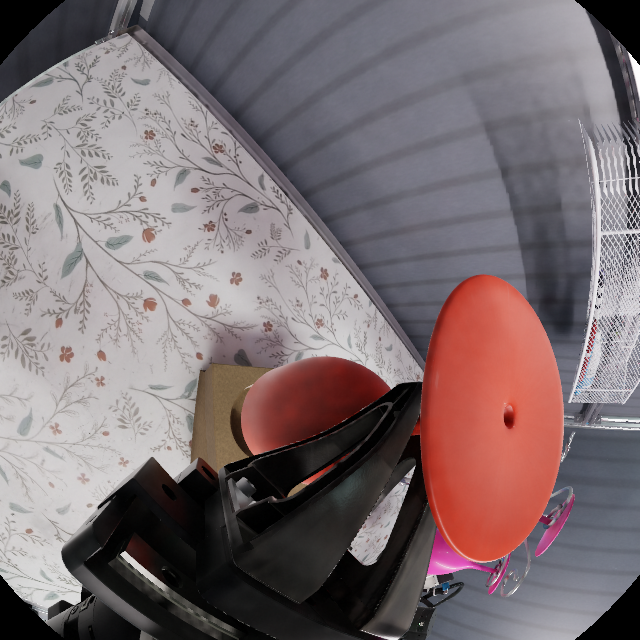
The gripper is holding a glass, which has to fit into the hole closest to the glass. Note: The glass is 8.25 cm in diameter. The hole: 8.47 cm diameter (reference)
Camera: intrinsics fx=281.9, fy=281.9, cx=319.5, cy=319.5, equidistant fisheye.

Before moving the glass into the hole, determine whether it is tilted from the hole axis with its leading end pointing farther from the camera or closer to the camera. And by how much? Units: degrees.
12.5 degrees farther
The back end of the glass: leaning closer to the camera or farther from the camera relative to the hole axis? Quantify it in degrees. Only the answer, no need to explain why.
12.5 degrees closer
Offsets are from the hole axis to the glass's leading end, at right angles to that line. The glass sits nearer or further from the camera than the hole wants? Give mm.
Nearer, 16.3 mm.
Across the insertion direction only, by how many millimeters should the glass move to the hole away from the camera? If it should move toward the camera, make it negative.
+16.3 mm
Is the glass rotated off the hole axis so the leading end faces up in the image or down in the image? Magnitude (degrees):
6.1 degrees up
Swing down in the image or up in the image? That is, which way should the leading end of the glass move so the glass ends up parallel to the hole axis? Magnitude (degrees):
6.1 degrees down
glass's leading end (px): x=296, y=419
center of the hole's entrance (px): x=270, y=422
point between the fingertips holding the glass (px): x=430, y=404
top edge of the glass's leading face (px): x=283, y=366
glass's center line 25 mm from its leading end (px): x=308, y=420
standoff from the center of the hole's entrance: 76.8 mm
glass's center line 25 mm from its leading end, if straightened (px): x=314, y=414
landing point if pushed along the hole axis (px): x=257, y=429
